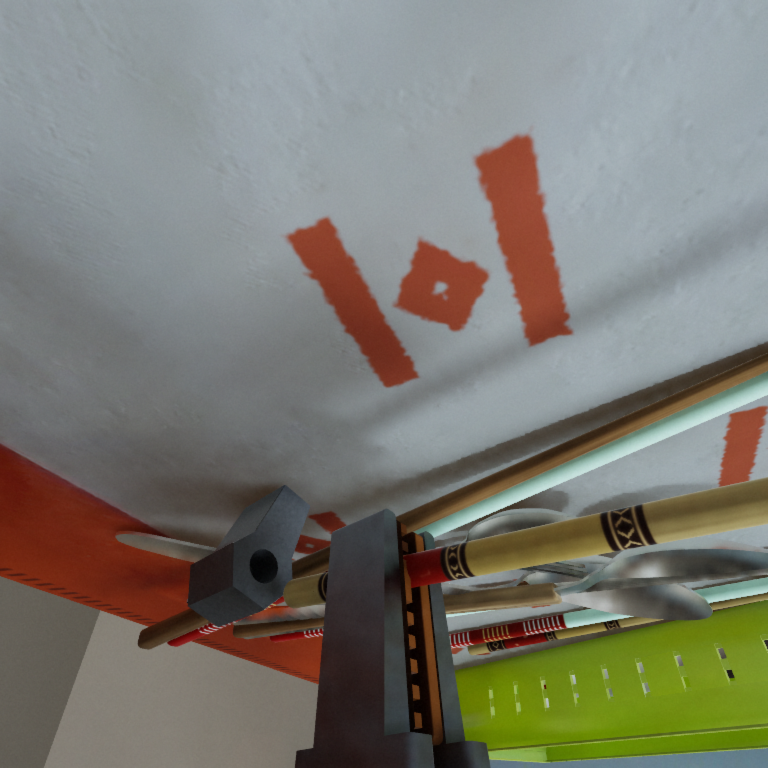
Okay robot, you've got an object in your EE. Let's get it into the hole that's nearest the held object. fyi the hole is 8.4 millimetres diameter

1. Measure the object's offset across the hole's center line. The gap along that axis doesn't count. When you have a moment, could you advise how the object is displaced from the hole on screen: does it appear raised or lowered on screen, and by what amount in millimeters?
Lowered, 8.9 mm
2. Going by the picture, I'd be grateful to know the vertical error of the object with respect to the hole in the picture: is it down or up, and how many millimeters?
Down, 8.9 mm
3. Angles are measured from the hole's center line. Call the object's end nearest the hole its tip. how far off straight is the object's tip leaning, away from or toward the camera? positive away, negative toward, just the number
-3°
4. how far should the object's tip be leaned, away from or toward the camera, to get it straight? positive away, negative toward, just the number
+3°
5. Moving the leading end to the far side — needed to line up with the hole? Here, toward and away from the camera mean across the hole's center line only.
No
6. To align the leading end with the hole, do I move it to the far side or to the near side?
Near side
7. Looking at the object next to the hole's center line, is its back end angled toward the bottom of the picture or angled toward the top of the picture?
Down
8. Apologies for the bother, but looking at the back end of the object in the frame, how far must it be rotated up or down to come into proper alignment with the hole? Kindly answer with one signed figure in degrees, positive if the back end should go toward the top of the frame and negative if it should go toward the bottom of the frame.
+7°
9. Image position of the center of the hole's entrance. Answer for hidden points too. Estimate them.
(264, 566)
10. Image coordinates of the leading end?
(291, 594)
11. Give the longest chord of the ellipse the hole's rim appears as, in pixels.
34 px
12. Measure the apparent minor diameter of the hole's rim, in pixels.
28 px
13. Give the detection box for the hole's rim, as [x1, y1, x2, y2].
[249, 549, 277, 583]
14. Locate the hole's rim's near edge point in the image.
(250, 571)
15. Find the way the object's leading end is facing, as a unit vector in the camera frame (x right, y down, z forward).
[-0.78, 0.36, 0.52]
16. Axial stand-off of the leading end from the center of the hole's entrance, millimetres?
4.5 mm
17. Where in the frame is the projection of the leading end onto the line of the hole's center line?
(274, 561)
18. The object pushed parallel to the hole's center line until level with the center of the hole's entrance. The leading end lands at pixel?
(280, 598)
